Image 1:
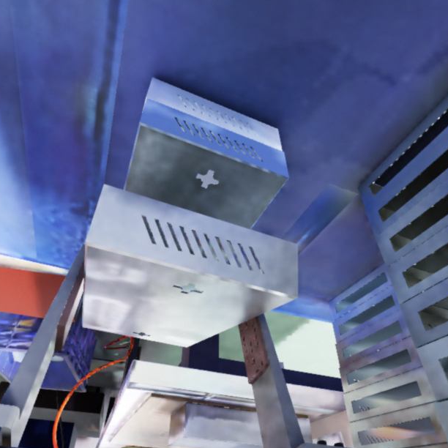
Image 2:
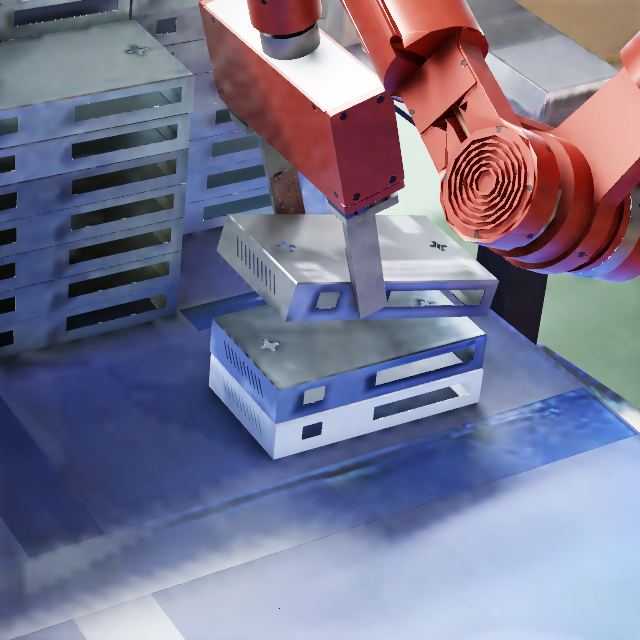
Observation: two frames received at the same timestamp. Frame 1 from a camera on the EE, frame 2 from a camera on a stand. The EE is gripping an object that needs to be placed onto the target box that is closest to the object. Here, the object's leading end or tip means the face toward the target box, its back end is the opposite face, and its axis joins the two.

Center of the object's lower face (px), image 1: [165, 276]
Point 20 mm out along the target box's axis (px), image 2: [352, 300]
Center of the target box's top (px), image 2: [350, 325]
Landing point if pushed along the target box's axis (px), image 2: [347, 331]
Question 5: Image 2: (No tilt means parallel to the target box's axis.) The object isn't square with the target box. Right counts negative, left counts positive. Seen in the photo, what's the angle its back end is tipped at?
-10.8°
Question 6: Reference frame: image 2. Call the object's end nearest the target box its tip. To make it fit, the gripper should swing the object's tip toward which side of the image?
Right
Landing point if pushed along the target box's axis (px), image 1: [171, 234]
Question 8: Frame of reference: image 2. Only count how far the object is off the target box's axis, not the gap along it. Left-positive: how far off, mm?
1 mm
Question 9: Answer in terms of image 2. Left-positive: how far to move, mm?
-1 mm
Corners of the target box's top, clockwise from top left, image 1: [138, 122], [290, 178], [195, 303], [101, 281]
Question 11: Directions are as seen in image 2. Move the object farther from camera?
Yes
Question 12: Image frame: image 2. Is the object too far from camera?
No
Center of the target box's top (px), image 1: [176, 240]
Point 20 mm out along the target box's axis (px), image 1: [173, 261]
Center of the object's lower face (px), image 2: [352, 283]
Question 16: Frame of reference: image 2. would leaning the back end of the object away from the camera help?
no
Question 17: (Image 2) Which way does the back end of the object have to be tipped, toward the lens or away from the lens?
Toward the lens
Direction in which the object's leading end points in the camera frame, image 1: [0.13, -0.90, 0.42]
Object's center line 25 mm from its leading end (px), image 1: [158, 312]
